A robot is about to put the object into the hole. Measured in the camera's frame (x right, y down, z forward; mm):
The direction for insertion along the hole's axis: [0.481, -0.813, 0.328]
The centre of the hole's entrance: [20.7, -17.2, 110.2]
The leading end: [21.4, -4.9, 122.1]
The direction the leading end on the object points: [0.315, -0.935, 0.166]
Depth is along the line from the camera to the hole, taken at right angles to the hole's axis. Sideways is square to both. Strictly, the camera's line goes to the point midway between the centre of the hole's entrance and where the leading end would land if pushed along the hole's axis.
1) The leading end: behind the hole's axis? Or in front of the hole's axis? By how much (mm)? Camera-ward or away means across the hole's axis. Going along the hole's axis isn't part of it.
Behind, 15.3 mm
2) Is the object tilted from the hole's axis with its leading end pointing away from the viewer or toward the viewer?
Toward
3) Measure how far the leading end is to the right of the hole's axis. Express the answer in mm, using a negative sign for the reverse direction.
5.1
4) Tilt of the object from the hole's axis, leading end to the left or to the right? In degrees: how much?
Left, 11°
